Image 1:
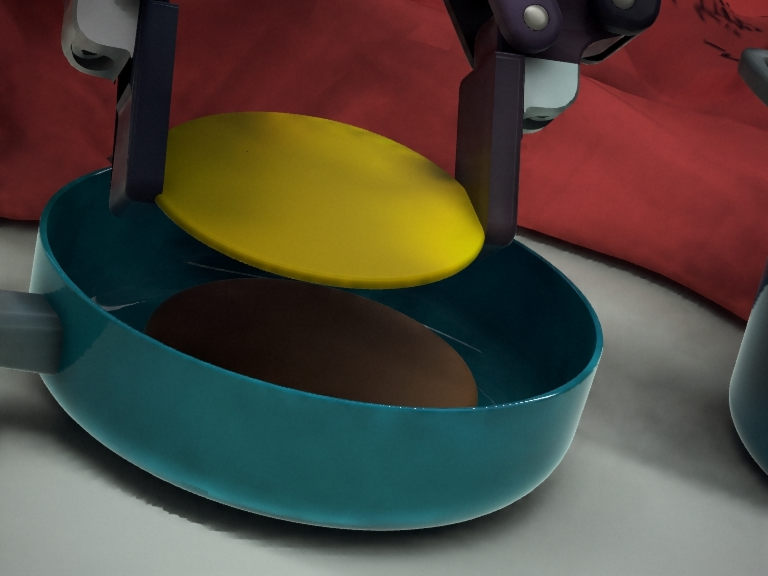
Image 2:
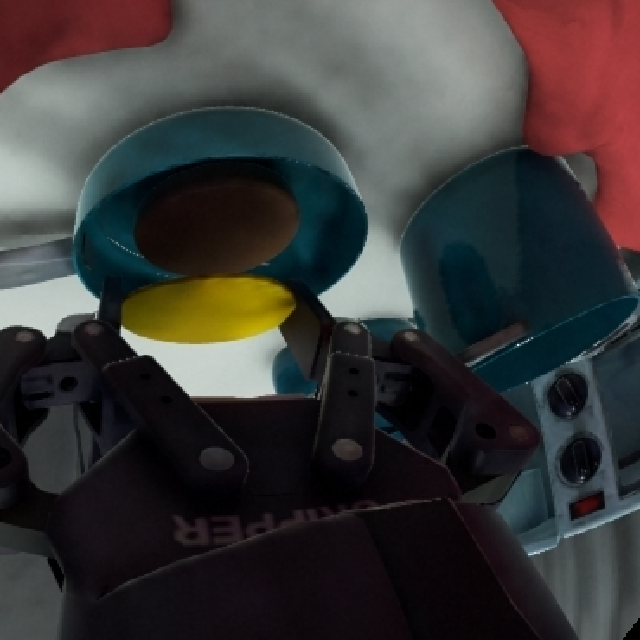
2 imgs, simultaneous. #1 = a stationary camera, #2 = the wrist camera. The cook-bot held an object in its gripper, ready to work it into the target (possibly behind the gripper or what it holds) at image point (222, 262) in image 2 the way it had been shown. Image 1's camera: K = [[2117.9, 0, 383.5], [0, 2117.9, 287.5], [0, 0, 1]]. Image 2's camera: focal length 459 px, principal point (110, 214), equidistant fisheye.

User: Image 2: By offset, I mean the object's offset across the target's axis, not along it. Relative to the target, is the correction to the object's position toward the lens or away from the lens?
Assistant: Toward the lens
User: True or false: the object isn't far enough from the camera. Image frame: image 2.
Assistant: False
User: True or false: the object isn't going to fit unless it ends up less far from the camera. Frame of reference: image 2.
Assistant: True
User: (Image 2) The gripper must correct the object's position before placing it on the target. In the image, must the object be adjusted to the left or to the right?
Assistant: To the right
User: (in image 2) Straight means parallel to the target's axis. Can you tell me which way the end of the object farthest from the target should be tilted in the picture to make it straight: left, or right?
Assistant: Right
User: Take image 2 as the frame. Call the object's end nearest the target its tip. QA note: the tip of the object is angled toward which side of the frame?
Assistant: Right
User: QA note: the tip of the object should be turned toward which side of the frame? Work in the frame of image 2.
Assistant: Left
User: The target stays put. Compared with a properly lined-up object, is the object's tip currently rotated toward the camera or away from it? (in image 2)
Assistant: The tip is rotated 4.5° toward the camera.
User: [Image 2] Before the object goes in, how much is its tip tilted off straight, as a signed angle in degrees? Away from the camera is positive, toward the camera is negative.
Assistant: -4.5°
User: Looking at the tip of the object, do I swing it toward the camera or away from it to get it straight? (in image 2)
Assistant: Away
